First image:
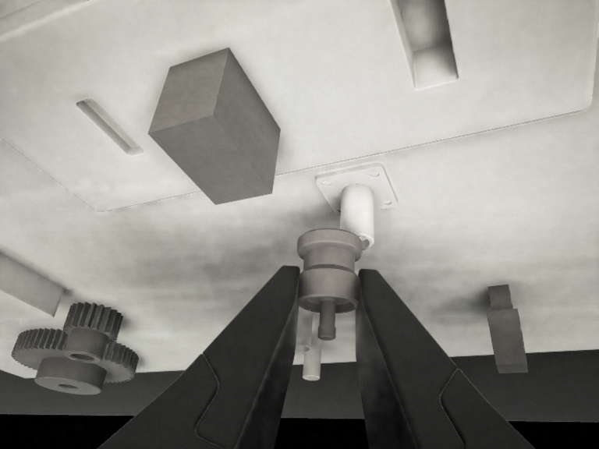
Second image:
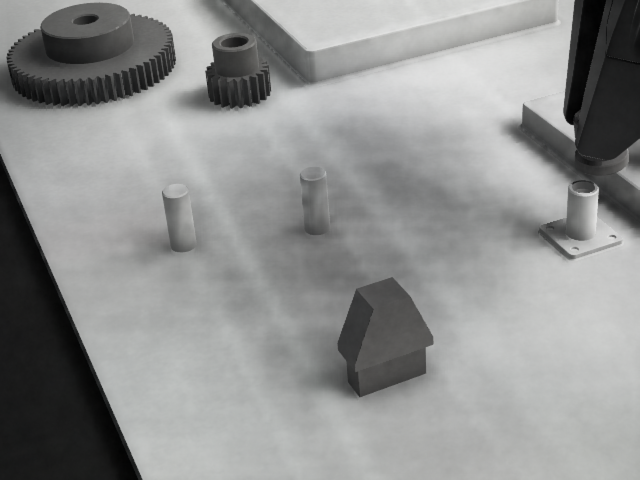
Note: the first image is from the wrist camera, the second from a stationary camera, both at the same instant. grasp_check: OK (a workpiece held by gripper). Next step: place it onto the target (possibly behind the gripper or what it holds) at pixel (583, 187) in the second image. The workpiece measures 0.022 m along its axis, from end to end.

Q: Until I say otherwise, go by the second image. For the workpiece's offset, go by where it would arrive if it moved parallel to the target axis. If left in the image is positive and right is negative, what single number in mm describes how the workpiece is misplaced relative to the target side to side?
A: -4 mm
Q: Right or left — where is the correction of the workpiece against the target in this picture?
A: Left
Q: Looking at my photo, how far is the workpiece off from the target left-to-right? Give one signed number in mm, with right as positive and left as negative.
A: +4 mm
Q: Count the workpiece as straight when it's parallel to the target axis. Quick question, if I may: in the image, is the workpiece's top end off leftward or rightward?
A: It is off 6° leftward.
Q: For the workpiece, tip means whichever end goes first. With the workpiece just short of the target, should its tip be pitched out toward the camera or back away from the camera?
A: Out toward the camera
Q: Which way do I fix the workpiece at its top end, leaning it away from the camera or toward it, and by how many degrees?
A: Away from the camera, 3°
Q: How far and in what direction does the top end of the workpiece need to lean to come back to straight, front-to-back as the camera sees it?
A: 3° away from the camera
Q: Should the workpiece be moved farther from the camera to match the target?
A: No
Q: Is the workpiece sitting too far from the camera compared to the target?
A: Yes
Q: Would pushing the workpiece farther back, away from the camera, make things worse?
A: Yes
